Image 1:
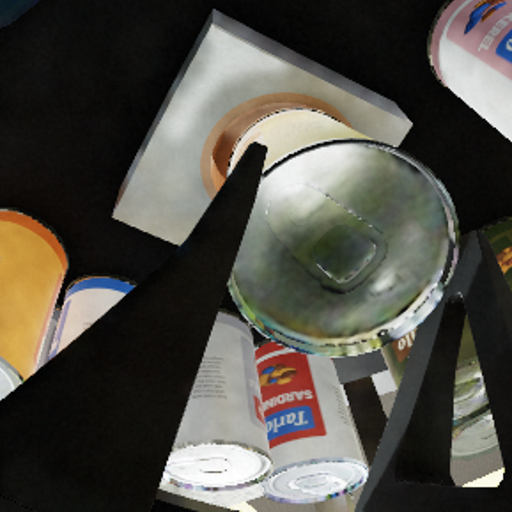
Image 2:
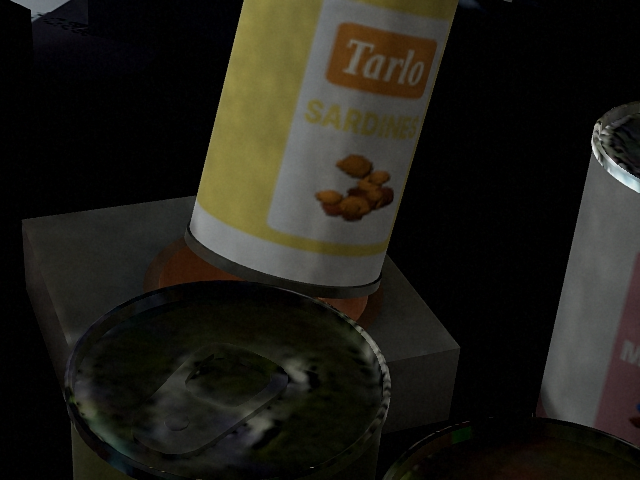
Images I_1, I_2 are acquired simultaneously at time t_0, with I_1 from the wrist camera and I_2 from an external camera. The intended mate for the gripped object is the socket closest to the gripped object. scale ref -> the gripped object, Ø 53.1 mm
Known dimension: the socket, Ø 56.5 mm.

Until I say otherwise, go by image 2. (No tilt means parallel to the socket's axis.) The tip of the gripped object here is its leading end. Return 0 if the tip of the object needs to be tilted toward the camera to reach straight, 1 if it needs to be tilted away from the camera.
1
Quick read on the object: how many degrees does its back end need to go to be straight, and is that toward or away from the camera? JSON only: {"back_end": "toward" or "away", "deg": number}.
{"back_end": "toward", "deg": 16}
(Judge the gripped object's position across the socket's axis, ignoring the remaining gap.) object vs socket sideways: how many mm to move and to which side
4.5 mm, left
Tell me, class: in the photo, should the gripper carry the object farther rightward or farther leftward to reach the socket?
It should carry it farther leftward.
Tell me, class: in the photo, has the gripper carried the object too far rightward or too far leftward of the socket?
It has carried it too far rightward.
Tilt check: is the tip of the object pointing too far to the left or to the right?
left
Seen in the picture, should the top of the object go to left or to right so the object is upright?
left
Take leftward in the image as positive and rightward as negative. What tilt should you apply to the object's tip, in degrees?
-11°
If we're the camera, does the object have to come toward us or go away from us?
away from us
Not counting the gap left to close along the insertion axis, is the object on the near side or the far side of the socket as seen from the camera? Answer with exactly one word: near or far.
near
